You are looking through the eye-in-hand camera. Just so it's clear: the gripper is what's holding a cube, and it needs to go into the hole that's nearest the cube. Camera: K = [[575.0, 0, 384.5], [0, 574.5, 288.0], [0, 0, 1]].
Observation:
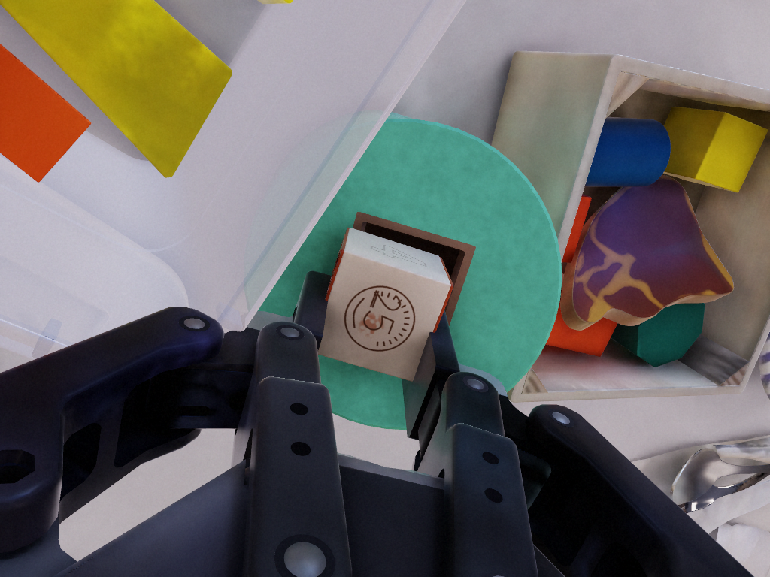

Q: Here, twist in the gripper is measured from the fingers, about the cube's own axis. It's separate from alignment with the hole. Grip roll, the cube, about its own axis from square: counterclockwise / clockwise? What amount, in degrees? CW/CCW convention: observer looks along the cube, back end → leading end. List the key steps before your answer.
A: Across its leading end, its midline runs from (332, 270) to (425, 299)
Square in the fingers, that would run from (332, 271) to (425, 298)
So it's rolled about 1° clockwise
=> clockwise, 1 degree
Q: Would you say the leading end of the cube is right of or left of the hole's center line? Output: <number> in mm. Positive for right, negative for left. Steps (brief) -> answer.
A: Leading end at (379, 285), hole at (399, 284)
Gap along the axis ≈ 2.4 mm
Pushed straight in, it lands at (380, 283)
Its miss has a component of 19.4 px left
Scale that way ≈ 3.27 px/mm
Offset = 19.4 / 3.27 = 5.9 mm
=> -5.9
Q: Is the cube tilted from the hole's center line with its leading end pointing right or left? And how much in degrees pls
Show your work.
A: Leading end at (379, 285)
20 mm back along its center line: (380, 307)
If it were straight, that would be at (373, 301)
The difference has a component of 7.4 px right
At about 3.71 px/mm, that's 7.4 / 3.71 = 2.0 mm
Its back end leans asin(2.0 / 20) = 6° that way, so its leading end points left
=> left, 6 degrees
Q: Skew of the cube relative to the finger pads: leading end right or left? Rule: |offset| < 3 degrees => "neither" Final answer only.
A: neither
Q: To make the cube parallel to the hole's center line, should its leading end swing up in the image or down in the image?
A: down
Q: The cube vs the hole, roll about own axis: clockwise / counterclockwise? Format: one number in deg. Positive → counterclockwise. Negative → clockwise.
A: -3
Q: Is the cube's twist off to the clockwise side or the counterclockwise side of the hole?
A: clockwise
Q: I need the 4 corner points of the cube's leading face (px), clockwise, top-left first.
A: (346, 225), (441, 256), (409, 340), (318, 313)
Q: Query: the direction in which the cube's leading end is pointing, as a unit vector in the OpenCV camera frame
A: [-0.03, -0.30, 0.95]
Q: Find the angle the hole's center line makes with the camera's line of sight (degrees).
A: 13 degrees
